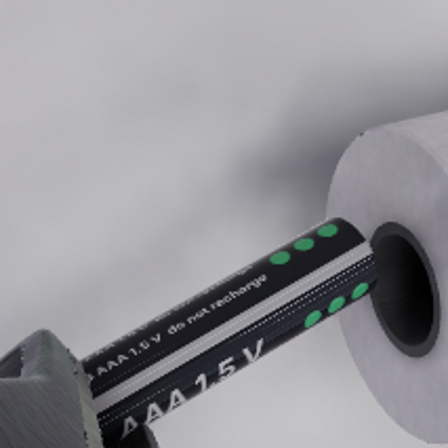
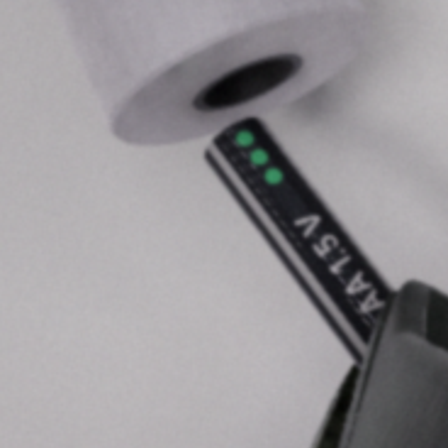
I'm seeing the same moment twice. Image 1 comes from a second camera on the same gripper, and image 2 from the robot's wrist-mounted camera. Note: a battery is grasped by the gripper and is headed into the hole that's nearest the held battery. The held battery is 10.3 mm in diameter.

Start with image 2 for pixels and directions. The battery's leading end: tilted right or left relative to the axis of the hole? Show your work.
Leading end at [232, 137]
30 mm back along its center line: [354, 297]
If it were straight, that would be at [320, 321]
The difference has a component of 41.2 px right
At about 7.18 px/mm, that's 41.2 / 7.18 = 5.7 mm
Its rear end leans asin(5.7 / 30) = 11° that way, so its leading end points left
Final answer: Left
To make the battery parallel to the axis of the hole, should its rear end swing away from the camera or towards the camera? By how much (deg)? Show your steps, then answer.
If it were straight, the battery would be seen about 76° from end-on
It's seen about 67° from end-on
Its rear end leans 76 - 67 = 9° towards the camera, so its leading end points away from the camera
Final answer: Away, 9 deg
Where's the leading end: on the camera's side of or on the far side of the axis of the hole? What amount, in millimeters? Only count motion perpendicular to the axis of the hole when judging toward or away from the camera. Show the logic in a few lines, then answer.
Image 2: leading end at [232, 137], hole at [249, 83]
Image 1: leading end at [354, 252], hole at [401, 290]
Let g be the gap along the axis, d the offset away from image 2's camera, and s the offset to the right in image 2
s ≈ -5.6 mm
In image 2 it looks 6.2 mm out along the axis: 0.95 g + 0.3 d + 0.01 s = 6.2
In image 1 it looks -5.9 mm across the axis (down is positive): -0.63 d + 0.78 s = -5.9
Solving: g = 5.8 mm, d = 2.4 mm
Final answer: Far side, 2.4 mm
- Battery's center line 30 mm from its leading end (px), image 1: [148, 372]
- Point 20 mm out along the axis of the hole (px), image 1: [256, 329]
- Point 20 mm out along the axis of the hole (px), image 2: [307, 204]
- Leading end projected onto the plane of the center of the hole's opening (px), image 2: [216, 103]
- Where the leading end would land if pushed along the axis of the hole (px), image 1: [396, 242]
